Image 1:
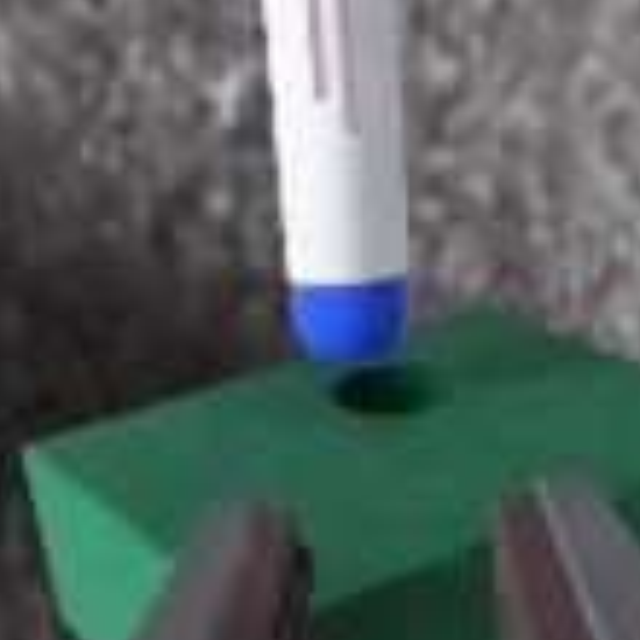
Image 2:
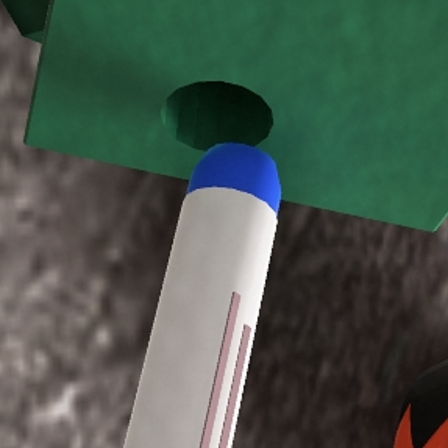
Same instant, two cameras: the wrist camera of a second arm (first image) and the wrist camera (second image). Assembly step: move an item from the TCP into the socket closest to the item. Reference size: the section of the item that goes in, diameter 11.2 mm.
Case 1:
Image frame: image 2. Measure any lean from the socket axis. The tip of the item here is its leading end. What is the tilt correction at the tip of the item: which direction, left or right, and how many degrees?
Left, 7°
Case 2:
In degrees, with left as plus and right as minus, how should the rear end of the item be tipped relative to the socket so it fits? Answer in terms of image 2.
-7°
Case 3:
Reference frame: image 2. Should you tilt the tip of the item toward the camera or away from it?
away
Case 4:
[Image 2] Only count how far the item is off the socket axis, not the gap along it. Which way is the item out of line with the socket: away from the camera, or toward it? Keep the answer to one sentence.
It is out of line away from the camera.
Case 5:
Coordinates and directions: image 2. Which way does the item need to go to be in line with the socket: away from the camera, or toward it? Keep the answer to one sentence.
It needs to go toward the camera.
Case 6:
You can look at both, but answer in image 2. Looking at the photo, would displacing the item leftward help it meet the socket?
Yes
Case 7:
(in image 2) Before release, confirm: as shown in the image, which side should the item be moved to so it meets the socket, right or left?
Left
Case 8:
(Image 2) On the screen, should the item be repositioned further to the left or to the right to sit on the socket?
It should be repositioned further to the left.
